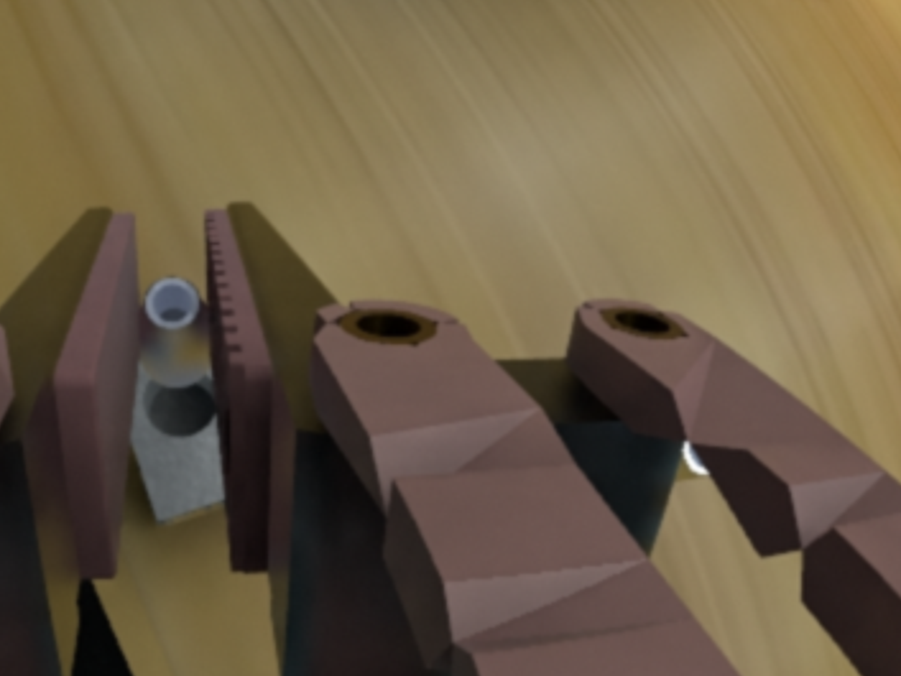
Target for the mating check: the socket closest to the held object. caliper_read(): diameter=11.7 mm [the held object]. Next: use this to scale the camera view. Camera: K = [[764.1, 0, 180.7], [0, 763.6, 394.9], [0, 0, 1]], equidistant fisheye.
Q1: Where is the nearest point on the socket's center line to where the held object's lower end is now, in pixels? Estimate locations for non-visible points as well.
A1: (175, 376)
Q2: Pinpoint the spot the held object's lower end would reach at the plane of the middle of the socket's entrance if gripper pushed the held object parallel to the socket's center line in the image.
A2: (181, 379)
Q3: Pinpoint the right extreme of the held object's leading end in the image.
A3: (214, 351)
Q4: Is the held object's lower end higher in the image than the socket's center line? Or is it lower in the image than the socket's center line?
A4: higher
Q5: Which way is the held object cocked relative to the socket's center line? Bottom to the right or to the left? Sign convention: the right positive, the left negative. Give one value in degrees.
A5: -1
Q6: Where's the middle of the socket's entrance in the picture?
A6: (180, 400)
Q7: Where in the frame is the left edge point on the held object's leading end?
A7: (139, 352)
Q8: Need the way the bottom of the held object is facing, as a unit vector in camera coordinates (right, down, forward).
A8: [0.02, 0.19, 0.98]
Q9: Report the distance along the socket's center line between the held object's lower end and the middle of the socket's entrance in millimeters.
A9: Unclear when looking along the axis: about 11 to 26 mm. A look from the side would help.
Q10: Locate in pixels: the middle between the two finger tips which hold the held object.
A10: (172, 279)
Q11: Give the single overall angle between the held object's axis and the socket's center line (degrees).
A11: 1°
